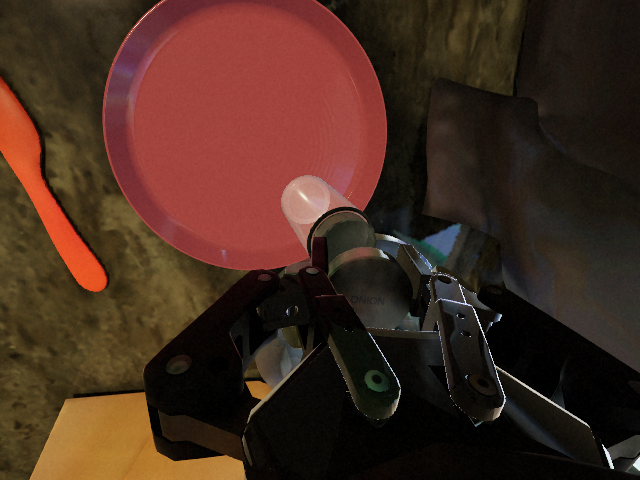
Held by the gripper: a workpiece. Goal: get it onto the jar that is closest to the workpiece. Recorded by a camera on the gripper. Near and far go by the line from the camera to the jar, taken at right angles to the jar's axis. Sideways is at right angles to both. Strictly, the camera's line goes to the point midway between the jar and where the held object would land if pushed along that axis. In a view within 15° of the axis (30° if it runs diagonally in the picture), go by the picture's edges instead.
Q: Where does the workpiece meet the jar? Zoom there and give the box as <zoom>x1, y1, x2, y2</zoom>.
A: <zoom>240, 160, 430, 350</zoom>
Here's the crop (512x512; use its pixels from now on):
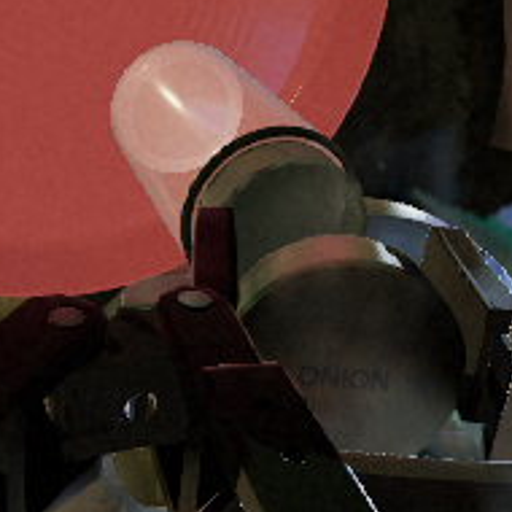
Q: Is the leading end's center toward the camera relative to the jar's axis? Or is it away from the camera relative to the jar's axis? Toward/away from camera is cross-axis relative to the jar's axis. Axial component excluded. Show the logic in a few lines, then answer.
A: Leading end at (331,343), jar at (289,236)
Gap along the axis ≈ 29.6 mm
Pushed straight on, it lands at (272,268)
Its miss has a component of 13.2 px away from the camera
Scale that way ≈ 3.72 px/mm
Offset = 13.2 / 3.72 = 3.5 mm
So: Away
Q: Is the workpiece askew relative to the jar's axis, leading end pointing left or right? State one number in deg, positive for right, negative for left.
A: 8
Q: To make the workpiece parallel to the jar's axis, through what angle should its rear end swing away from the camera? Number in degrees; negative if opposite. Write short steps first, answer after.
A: Leading end at (331,343)
10 mm back along its center line: (340,369)
If it were straight, that would be at (355,374)
The difference has a component of 11.4 px toward the camera
At about 4.08 px/mm, that's 11.4 / 4.08 = 2.8 mm
Its rear end leans asin(2.8 / 10) = 16° that way, so its leading end points away from the camera
So: 16
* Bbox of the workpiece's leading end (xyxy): [216, 234, 446, 442]
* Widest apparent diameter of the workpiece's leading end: 232 px
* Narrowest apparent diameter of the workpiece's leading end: 206 px
